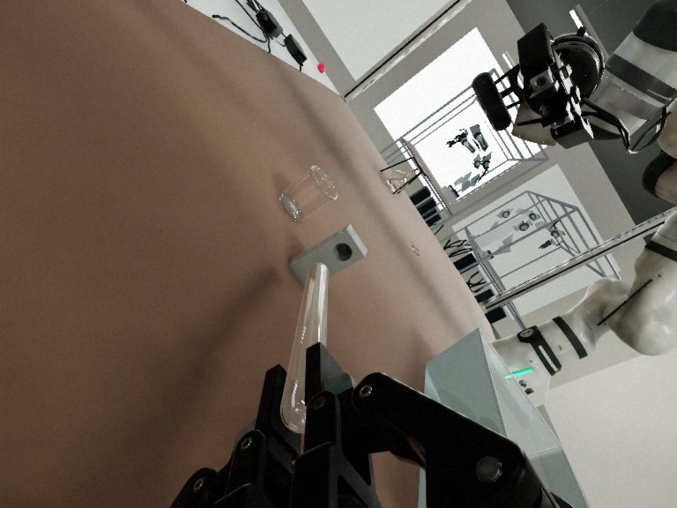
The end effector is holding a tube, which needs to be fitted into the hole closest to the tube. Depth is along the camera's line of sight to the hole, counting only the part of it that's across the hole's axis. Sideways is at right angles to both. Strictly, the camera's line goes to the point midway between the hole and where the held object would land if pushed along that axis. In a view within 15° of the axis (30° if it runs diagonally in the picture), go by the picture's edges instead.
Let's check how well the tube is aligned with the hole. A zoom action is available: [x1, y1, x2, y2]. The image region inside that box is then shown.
[260, 230, 360, 330]
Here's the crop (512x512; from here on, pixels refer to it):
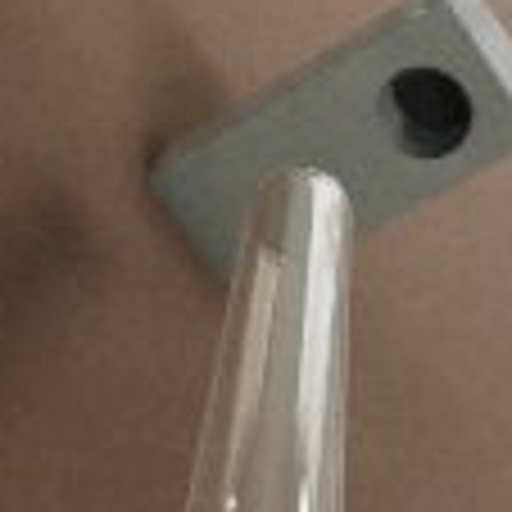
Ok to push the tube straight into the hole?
No. Swing the tube's rear end 8 degrees left and 10 degrees farther from the camera, pivoting on its leading end. Move the tube 11 mm right and 6 mm closer to the camera. Then slide it straight in.
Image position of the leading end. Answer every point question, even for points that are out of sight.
(298, 216)
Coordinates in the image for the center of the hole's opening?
(423, 113)
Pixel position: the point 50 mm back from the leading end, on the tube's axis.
(285, 330)
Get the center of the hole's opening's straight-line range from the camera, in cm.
35.4 cm
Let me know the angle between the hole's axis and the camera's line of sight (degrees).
23 degrees
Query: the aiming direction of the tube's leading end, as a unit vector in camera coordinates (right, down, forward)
[-0.02, -0.28, 0.96]
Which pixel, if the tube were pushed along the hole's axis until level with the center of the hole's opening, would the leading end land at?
(362, 109)
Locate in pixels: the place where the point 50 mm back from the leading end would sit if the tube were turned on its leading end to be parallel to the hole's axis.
(216, 355)
